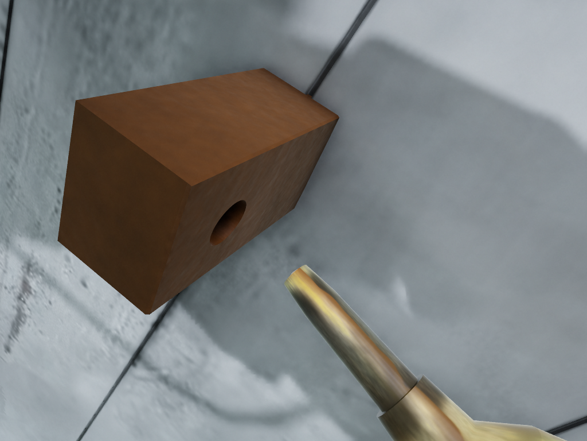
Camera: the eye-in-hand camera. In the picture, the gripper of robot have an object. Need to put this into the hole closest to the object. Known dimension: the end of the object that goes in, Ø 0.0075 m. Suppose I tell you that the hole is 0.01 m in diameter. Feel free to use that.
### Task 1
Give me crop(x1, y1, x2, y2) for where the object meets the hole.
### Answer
crop(130, 110, 440, 420)
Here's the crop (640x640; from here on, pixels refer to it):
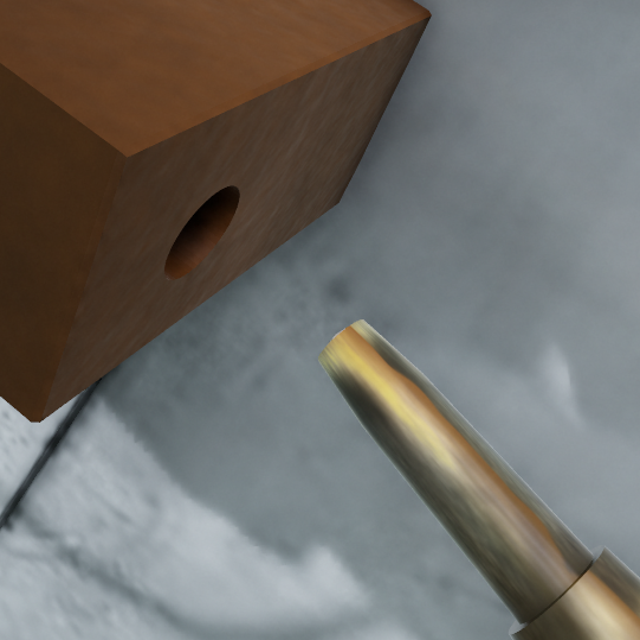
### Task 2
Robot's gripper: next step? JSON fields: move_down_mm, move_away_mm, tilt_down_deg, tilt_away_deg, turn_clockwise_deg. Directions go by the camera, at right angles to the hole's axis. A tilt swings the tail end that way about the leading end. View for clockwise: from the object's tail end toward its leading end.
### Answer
{"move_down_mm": -0.1, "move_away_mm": -7.1, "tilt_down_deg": -12, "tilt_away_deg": 5, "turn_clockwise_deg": 0}
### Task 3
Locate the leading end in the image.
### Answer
(336, 334)
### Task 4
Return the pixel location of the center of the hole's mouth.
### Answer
(203, 233)
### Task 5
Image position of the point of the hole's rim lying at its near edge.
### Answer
(187, 221)
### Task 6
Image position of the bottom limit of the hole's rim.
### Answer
(168, 279)
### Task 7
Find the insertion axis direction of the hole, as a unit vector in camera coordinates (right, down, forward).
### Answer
[-0.80, -0.57, 0.21]
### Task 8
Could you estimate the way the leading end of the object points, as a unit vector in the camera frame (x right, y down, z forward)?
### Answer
[-0.64, -0.71, 0.31]
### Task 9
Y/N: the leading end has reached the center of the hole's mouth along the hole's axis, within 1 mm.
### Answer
no
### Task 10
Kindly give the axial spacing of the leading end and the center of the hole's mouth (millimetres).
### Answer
14 mm
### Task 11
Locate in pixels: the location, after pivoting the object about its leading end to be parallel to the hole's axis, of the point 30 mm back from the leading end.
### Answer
(615, 542)
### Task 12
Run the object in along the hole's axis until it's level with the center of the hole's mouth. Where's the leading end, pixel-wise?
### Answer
(221, 248)
